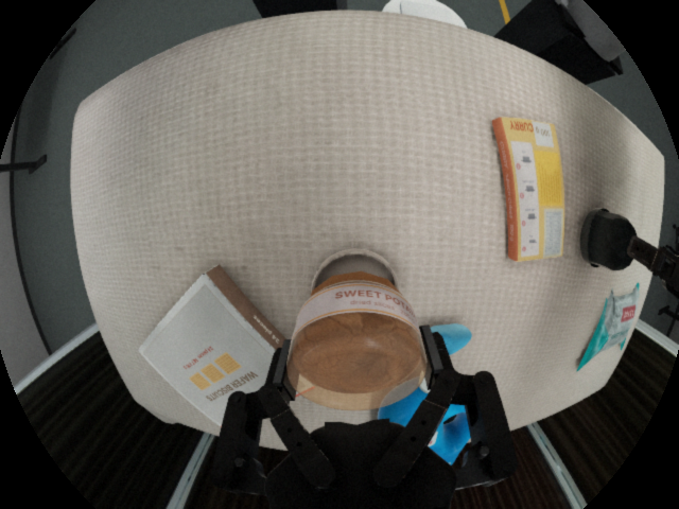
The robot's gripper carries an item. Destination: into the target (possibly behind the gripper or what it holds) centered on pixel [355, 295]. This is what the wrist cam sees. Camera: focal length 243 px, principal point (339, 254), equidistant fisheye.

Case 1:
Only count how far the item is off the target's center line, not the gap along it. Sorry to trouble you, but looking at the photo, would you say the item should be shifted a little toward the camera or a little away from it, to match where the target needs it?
away
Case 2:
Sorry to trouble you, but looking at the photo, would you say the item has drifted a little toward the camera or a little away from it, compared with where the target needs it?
toward
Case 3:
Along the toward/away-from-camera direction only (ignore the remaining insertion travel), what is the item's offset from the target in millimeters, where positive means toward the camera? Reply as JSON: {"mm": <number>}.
{"mm": 3}
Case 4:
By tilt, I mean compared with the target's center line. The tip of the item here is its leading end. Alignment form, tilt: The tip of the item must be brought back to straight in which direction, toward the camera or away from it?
The tip must be brought back 13° away from the camera.
